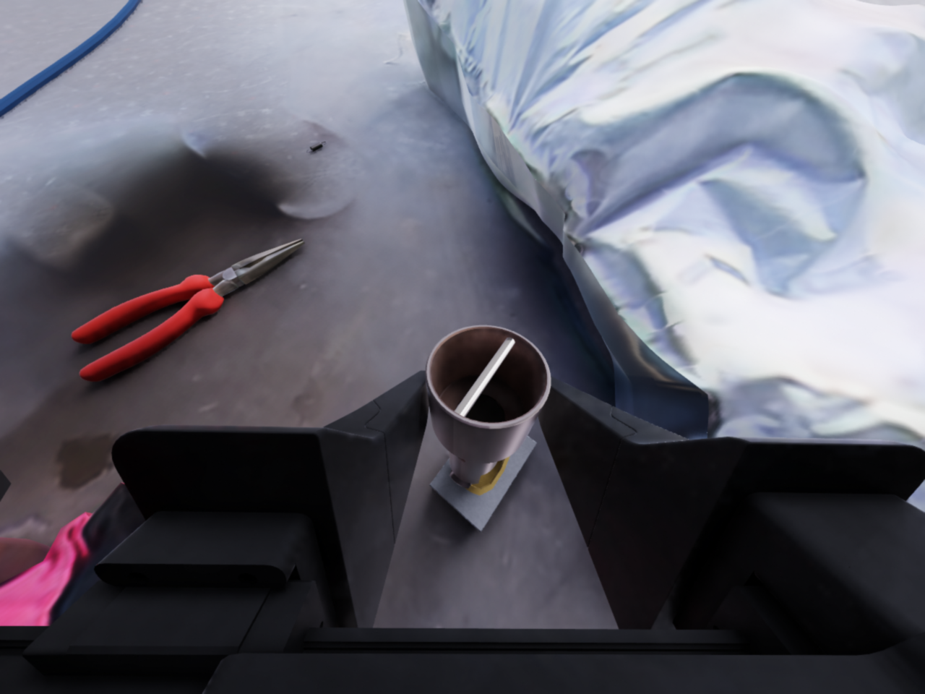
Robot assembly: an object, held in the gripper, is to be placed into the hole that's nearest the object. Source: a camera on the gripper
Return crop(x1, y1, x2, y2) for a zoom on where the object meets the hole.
crop(340, 300, 630, 590)
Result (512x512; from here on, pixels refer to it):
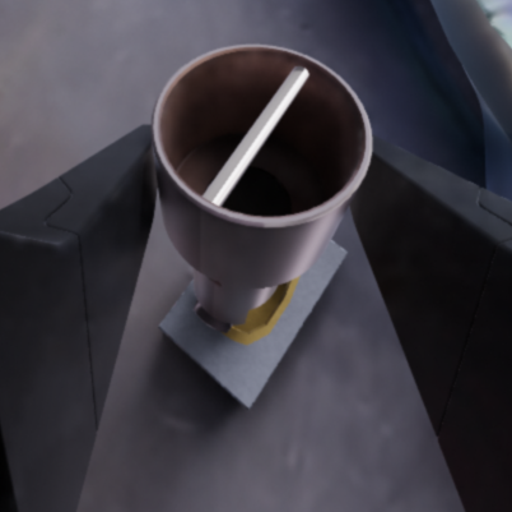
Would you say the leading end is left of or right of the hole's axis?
Left
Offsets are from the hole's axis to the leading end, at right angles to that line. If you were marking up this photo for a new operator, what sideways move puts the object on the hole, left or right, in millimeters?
Right, 7.7 mm
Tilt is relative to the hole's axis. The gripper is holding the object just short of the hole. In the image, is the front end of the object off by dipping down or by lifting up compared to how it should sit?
down
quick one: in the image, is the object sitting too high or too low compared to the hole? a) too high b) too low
b
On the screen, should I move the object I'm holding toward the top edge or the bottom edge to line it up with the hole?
top
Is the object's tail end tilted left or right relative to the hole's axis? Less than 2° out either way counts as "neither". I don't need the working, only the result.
Right
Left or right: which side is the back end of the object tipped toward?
Right
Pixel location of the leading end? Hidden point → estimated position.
(233,281)
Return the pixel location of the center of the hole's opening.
(255,279)
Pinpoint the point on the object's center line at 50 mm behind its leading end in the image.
(244,218)
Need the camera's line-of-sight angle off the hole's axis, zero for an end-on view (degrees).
4°
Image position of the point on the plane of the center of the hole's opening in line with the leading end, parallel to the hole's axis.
(233,281)
